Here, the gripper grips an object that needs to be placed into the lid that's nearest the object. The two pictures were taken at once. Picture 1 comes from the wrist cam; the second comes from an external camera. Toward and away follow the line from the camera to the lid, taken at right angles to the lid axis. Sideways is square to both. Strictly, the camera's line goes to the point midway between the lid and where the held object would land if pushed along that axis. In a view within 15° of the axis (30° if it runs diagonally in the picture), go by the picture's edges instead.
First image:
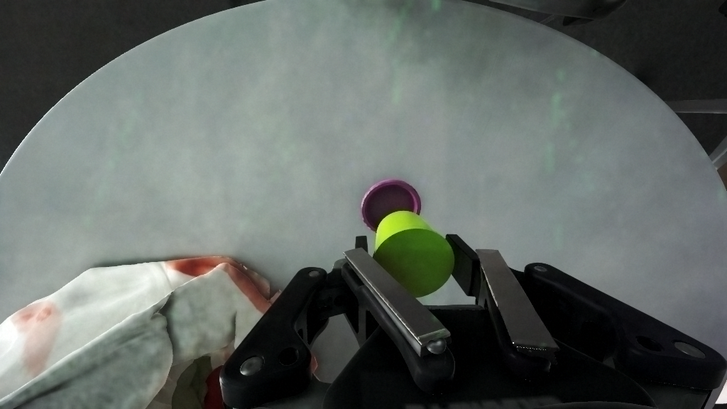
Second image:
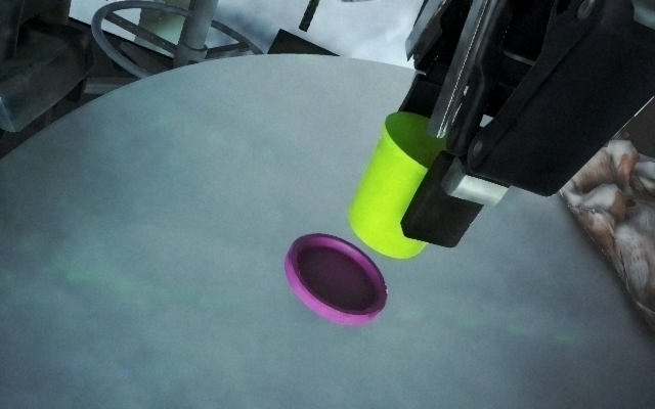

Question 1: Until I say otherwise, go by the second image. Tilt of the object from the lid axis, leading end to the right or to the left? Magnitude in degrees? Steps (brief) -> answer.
Leading end at (384, 229)
30 mm back along its center line: (415, 175)
If it were straight, that would be at (417, 176)
The difference has a component of 1.9 px to the left
At about 2.46 px/mm, that's 1.9 / 2.46 = 0.8 mm
Its rear end leans asin(0.8 / 30) = 2° that way, so its leading end points to the right
=> Right, 2°
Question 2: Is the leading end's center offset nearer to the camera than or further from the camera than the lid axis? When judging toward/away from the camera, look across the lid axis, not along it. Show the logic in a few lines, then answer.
The second image: leading end at (384, 229), lid at (338, 271)
The first image: leading end at (401, 232), lid at (390, 208)
Let g be the gap along the axis, d the offset away from the second image's camera, and s the offset to the right in the second image
s ≈ 7.2 mm
In the second image it looks 26.1 mm out along the axis: 0.79 g + 0.62 d - 0.01 s = 26.1
In the first image it looks 1.0 mm across the axis (right is positive): 0.7 d - 0.72 s = 1.0
Solving: g = 26.2 mm, d = 8.8 mm
=> Further
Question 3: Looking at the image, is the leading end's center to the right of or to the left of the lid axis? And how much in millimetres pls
Right, 7.2 mm
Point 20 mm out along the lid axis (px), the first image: (394, 217)
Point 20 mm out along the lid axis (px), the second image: (357, 240)
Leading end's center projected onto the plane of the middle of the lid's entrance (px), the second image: (358, 270)
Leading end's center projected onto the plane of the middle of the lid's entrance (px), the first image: (396, 220)
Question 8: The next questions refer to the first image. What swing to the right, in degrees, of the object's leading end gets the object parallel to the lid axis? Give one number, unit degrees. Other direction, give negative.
1
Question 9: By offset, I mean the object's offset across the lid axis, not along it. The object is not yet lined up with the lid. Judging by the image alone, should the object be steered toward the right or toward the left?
Toward the left
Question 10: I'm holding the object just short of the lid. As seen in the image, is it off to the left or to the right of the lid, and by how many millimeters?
To the right, 0.9 mm
